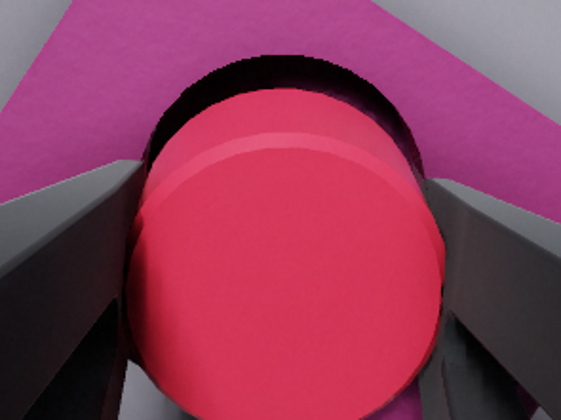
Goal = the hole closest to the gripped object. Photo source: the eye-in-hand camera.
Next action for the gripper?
Tilt the gripped object's back end 6° to the near side, pivoting on its leading end. Move the gripped object 2 mm to the near side. Then push it straight in.

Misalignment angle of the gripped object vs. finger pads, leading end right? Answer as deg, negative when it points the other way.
0

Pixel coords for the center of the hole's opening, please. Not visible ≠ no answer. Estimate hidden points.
[281, 198]

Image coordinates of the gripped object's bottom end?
[280, 224]

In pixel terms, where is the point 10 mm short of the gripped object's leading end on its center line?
[283, 273]

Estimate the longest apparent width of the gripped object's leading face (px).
283 px

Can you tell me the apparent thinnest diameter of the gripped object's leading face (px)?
263 px

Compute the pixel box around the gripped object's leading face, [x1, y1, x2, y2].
[139, 89, 421, 352]

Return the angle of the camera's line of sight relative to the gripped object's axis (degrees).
26°

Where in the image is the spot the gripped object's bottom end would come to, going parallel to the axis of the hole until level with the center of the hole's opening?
[279, 214]
